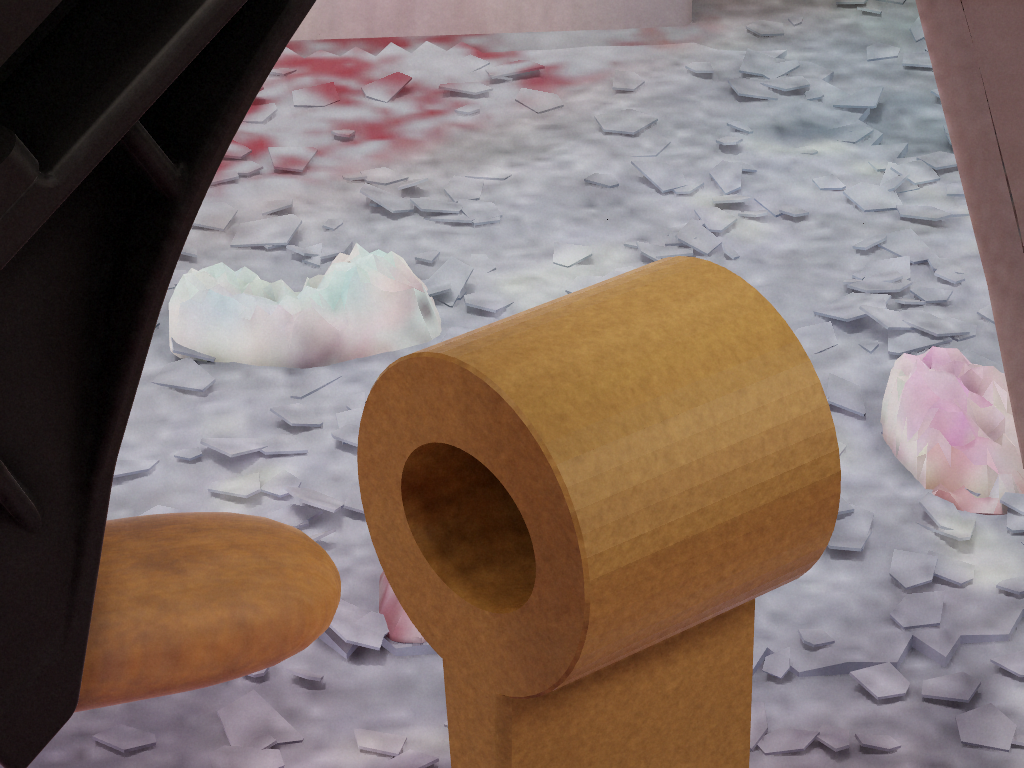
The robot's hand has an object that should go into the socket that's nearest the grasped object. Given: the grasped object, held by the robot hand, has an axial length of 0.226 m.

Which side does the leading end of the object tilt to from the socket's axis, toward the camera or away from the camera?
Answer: Away

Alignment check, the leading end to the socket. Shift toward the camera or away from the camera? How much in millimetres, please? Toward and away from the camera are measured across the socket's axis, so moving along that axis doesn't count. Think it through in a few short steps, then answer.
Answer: Leading end at [326, 576], socket at [467, 528]
Gap along the axis ≈ 27.3 mm
Pushed straight in, it lands at [474, 514]
Its miss has a component of 12.1 px toward the camera
Scale that way ≈ 3.72 px/mm
Offset = 12.1 / 3.72 = 3.3 mm
Final answer: Away, 3.3 mm

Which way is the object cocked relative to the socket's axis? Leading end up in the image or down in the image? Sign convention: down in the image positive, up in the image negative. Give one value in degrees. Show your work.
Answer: Leading end at [326, 576]
30 mm back along its center line: [152, 605]
If it were straight, that would be at [152, 648]
The difference has a component of 39.8 px up in the image
At about 7.29 px/mm, that's 39.8 / 7.29 = 5.5 mm
Its rear end leans asin(5.5 / 30) = 11° that way, so its leading end points down in the image
Final answer: 11
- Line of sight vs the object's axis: 53°
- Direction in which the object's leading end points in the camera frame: [0.76, -0.10, 0.64]
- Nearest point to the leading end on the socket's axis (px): [319, 589]
